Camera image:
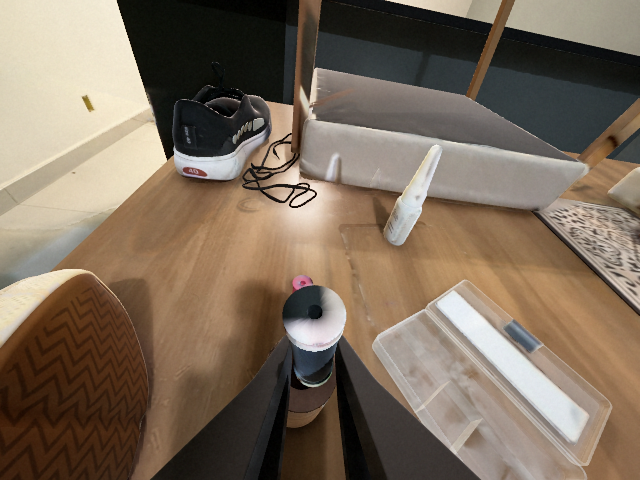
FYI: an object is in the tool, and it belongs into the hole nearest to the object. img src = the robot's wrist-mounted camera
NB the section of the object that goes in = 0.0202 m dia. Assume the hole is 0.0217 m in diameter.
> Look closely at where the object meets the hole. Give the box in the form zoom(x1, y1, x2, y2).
zoom(230, 260, 400, 430)
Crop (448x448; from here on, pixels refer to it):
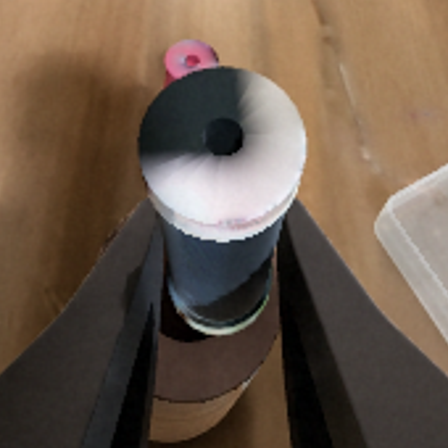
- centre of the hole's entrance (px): [189, 284]
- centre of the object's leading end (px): [219, 275]
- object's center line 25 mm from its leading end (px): [220, 234]
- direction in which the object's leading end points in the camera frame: [-0.03, 0.67, 0.74]
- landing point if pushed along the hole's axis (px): [210, 301]
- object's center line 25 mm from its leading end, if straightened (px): [238, 225]
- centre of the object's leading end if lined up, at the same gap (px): [197, 258]

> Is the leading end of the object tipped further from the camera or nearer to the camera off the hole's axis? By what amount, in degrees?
further, 6°

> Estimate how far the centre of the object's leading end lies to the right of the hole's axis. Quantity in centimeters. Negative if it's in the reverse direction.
0.53

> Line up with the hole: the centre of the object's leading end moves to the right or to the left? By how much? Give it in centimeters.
left, 0.53 cm

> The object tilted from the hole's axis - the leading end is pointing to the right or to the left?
right
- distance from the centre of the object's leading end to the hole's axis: 0.56 cm
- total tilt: 8°
